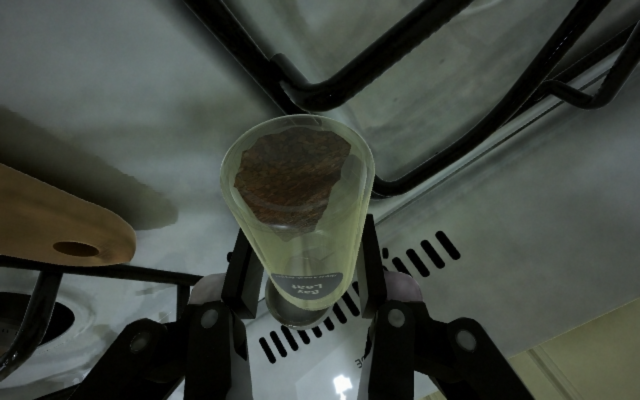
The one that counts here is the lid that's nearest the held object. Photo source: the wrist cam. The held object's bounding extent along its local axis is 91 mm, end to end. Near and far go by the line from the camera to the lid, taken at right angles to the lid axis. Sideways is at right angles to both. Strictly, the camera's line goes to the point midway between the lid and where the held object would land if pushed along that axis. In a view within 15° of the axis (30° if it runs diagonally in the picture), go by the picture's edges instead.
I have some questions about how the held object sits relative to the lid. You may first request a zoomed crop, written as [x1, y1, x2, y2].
[170, 100, 420, 350]
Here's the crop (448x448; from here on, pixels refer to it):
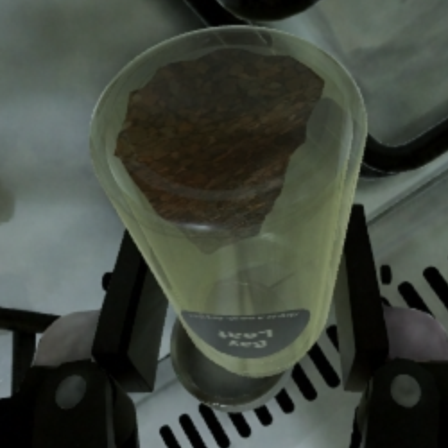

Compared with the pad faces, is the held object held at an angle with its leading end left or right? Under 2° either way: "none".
none

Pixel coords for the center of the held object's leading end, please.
(258, 312)

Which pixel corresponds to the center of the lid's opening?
(231, 336)

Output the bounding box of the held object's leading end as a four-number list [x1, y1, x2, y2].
[197, 257, 318, 377]

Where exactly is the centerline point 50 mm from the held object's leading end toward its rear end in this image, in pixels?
(246, 236)

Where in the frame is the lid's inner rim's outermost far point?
(208, 290)

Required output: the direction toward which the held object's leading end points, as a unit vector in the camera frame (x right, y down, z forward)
[0.04, 0.58, 0.81]

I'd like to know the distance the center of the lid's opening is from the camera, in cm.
16.5 cm

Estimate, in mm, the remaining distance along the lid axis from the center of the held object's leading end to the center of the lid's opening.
17.0 mm

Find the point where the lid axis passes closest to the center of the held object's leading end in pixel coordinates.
(221, 321)

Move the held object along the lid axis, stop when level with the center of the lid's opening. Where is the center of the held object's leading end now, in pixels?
(264, 329)
